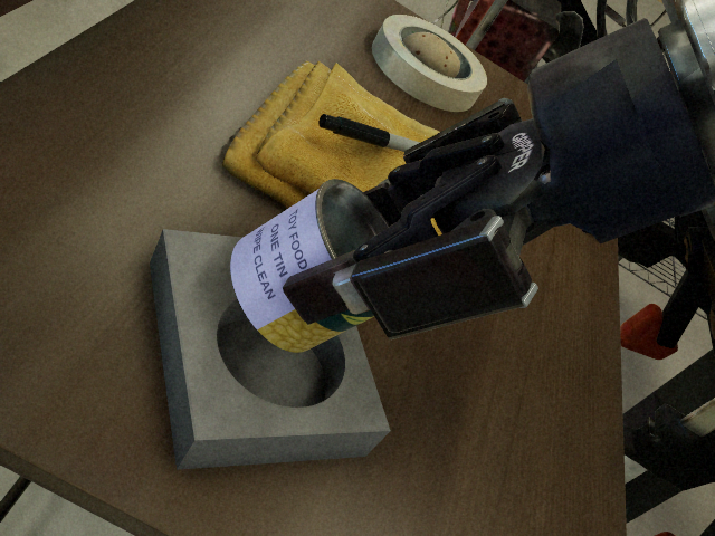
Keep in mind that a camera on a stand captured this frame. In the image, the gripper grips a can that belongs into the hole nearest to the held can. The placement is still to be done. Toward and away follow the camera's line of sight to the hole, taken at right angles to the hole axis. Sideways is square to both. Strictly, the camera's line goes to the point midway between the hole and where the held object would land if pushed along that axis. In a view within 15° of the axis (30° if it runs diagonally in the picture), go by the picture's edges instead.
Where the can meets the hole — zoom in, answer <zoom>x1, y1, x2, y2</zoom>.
<zoom>70, 170, 420, 520</zoom>
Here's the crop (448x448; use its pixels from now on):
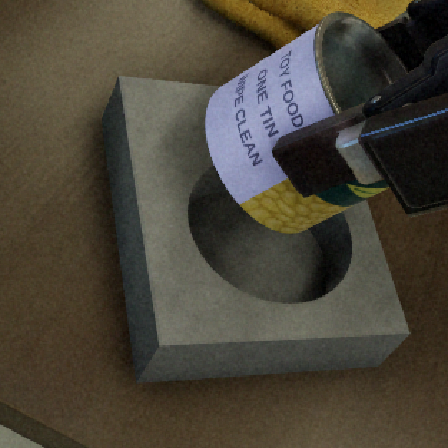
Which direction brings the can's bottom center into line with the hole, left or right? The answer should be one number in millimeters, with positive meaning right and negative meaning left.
16.6
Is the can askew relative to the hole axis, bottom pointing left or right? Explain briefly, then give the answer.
Bottom at (265, 156)
50 mm back along its center line: (366, 99)
If it were straight, that would be at (318, 70)
The difference has a component of 56.1 px right
At about 2.82 px/mm, that's 56.1 / 2.82 = 19.9 mm
Its tail end leans asin(19.9 / 50) = 23° that way, so its bottom points left
Answer: left
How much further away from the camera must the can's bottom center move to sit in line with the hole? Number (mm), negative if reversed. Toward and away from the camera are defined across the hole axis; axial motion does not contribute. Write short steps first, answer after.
Bottom at (265, 156), hole at (272, 225)
Gap along the axis ≈ 15.4 mm
Pushed straight in, it lands at (251, 180)
Its miss has a component of 27.5 px away from the camera
Scale that way ≈ 1.91 px/mm
Offset = 27.5 / 1.91 = 14.4 mm
Answer: -14.4
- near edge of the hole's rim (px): (235, 287)
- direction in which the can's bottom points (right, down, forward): [-0.77, 0.43, 0.47]
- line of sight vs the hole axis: 41°
